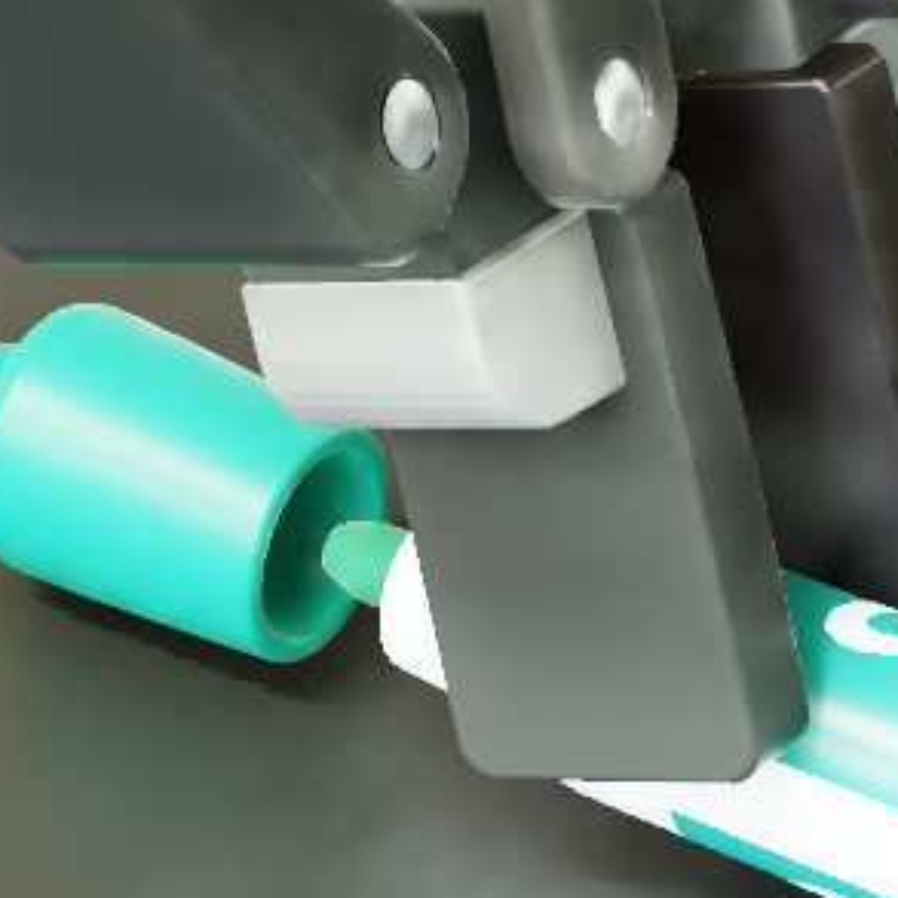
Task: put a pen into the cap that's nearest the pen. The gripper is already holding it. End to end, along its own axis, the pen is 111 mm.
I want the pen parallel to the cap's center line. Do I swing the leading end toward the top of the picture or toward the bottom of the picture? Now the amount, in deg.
down, 1°

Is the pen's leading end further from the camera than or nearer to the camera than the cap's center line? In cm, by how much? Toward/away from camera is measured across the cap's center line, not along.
nearer, 0.2 cm

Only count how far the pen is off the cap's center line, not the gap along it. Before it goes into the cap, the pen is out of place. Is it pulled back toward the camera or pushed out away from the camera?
Pulled back

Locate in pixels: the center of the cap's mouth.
(321, 545)

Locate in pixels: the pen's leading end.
(334, 546)

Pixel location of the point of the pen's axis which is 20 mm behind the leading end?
(597, 649)

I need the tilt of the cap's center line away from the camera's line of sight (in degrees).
61°

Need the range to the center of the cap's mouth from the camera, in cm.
44.8 cm

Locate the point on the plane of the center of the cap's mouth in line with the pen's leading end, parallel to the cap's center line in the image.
(305, 535)

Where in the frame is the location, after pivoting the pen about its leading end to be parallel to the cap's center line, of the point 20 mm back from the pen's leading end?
(598, 645)

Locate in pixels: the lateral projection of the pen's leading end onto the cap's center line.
(350, 556)
